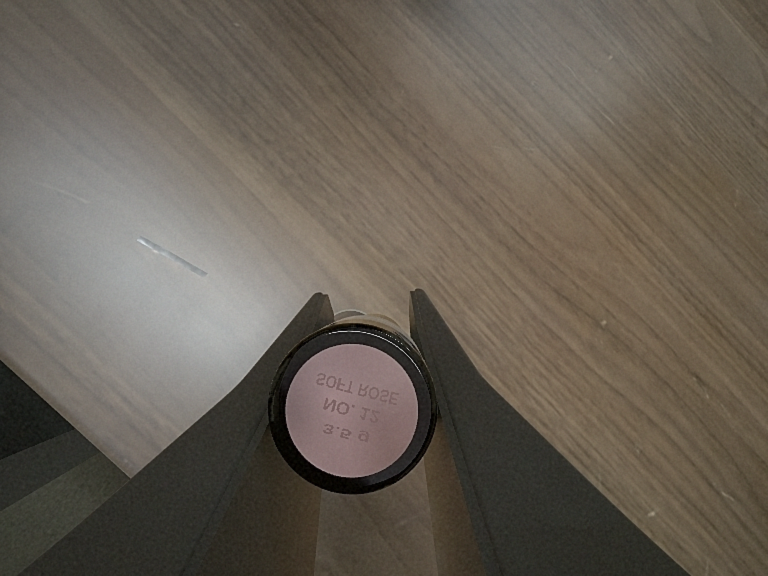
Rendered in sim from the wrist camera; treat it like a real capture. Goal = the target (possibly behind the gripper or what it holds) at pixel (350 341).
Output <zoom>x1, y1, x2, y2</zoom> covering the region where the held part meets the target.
<zoom>310, 180, 630, 500</zoom>
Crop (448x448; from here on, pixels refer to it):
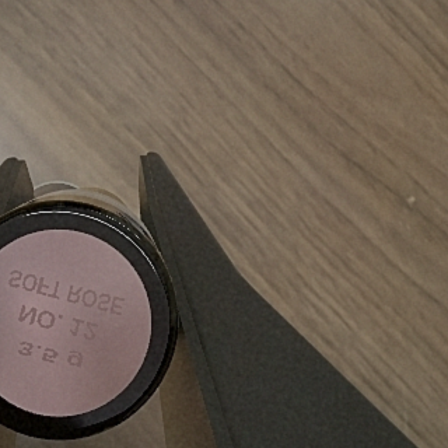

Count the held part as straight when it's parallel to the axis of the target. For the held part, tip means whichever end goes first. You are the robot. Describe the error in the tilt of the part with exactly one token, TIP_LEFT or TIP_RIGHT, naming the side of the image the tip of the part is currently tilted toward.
TIP_RIGHT

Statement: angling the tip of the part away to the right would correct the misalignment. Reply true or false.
false

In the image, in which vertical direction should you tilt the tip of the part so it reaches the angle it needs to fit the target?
Down

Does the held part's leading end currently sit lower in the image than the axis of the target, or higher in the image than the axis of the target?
lower

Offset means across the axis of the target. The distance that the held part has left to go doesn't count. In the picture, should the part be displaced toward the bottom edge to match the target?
No
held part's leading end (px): (89, 231)
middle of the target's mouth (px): (57, 225)
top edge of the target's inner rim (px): (57, 183)
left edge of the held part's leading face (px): (44, 230)
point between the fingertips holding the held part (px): (78, 169)
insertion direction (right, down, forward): [-0.22, 0.12, 0.97]
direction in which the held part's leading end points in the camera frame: [0.02, 0.02, 1.00]
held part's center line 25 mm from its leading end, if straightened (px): (126, 233)
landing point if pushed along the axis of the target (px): (69, 231)
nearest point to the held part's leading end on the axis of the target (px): (74, 225)
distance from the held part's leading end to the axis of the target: 2.9 mm
